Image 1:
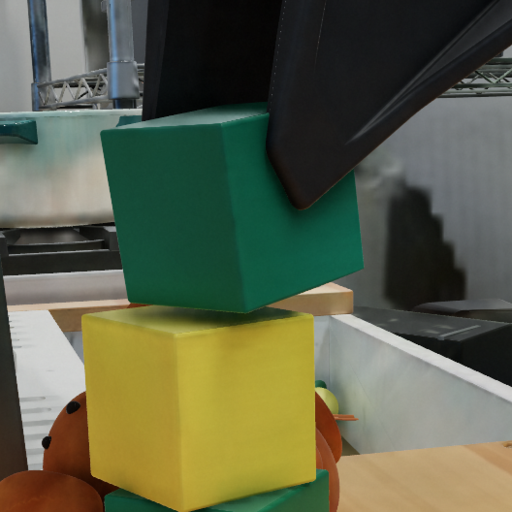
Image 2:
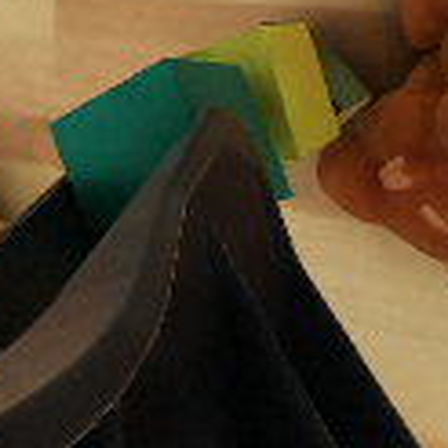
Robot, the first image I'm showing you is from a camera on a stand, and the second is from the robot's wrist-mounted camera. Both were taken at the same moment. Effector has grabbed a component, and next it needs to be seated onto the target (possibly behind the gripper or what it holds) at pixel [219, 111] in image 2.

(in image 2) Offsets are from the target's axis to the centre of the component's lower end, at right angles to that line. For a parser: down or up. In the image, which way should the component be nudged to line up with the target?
up

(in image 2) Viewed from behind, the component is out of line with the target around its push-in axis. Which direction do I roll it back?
Clockwise

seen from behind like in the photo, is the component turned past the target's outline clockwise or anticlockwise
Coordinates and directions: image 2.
anticlockwise

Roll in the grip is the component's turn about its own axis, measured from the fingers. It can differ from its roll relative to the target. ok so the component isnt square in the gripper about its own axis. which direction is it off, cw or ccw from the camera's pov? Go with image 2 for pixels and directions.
ccw

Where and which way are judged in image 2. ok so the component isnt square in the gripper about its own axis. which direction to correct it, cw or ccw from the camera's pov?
cw

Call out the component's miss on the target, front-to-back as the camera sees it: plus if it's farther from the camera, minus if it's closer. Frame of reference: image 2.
+3.6 mm

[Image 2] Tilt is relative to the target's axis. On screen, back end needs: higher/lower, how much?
Lower, 7°

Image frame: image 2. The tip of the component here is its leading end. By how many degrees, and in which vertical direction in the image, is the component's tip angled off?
7° down
